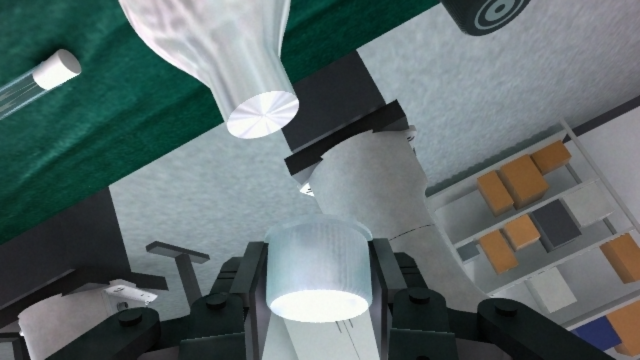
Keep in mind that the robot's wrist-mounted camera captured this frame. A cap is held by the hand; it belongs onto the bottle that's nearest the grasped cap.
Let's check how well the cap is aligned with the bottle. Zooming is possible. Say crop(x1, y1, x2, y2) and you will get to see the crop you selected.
crop(130, 60, 430, 360)
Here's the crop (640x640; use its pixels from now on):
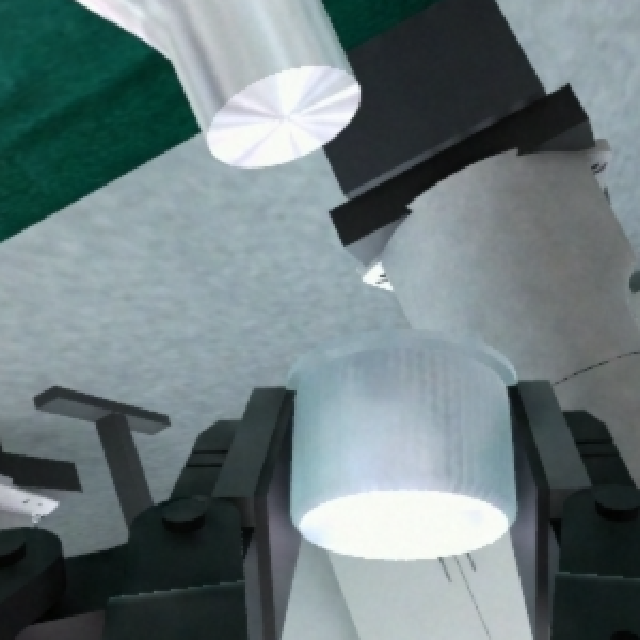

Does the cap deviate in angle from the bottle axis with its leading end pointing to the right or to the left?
right

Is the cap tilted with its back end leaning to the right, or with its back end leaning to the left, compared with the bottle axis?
left

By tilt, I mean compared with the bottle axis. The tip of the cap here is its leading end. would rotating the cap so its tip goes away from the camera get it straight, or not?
no

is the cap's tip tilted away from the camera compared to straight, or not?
yes

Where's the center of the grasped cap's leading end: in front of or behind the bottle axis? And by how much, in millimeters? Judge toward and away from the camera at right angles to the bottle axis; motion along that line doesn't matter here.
7 mm behind

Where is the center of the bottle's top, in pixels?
(285, 120)

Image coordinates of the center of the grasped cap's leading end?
(401, 384)

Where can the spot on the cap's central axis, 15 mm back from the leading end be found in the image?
(403, 479)

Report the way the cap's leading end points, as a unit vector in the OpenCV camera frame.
[-0.01, -0.83, 0.56]

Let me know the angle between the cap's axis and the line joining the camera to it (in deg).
64

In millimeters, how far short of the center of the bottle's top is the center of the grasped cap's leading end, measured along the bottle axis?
46 mm

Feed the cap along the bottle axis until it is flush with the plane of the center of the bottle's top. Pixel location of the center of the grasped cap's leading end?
(295, 141)

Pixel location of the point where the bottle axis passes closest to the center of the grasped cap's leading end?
(395, 373)

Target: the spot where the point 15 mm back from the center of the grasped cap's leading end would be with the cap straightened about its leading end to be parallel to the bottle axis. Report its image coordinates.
(441, 476)

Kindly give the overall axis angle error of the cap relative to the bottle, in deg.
24
